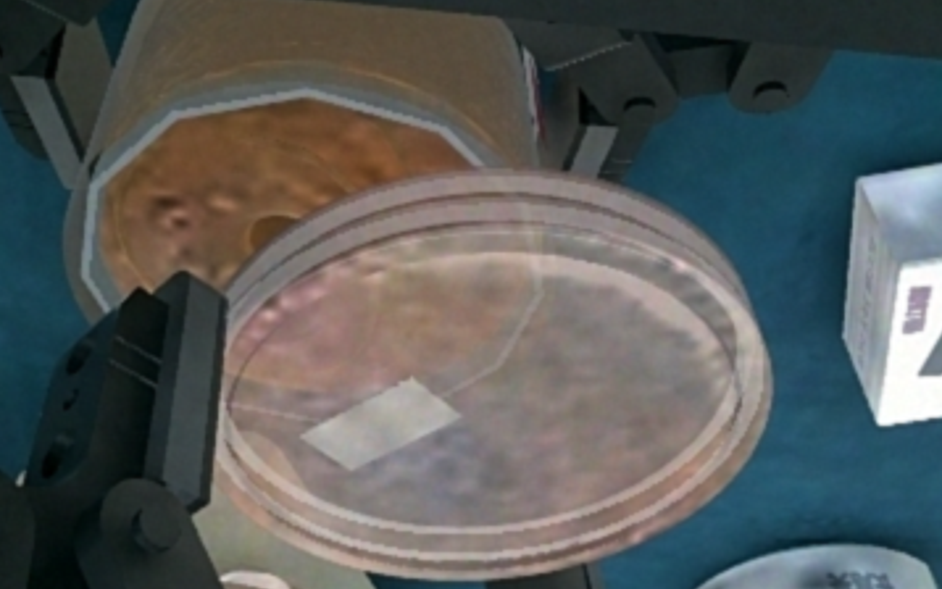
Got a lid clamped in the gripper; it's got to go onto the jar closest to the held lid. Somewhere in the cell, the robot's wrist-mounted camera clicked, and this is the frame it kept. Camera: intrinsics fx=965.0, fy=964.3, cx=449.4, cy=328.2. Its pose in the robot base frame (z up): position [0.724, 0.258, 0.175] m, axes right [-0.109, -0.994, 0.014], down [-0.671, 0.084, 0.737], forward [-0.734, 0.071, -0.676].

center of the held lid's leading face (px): (479, 383)
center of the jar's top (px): (316, 285)
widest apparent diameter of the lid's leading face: 552 px
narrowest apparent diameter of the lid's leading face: 359 px
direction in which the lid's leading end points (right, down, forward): [-0.05, -0.73, 0.68]
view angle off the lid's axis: 50 degrees
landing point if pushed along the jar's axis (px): (474, 291)
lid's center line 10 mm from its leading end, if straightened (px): (481, 434)

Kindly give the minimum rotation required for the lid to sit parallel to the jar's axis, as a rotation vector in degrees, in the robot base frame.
[-2, 0, 0]

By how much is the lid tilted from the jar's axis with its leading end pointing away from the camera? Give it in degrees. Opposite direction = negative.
+1

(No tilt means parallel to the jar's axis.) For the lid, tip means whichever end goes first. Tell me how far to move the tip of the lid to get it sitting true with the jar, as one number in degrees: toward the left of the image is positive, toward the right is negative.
-2°

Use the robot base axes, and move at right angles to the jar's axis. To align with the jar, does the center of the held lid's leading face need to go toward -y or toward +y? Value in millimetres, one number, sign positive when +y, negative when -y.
+27.1

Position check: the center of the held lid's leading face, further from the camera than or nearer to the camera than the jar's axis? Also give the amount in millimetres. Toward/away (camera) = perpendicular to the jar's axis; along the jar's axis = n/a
further, 0.2 mm

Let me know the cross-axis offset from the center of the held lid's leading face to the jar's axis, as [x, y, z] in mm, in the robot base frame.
[4.9, 27.1, 0.0]
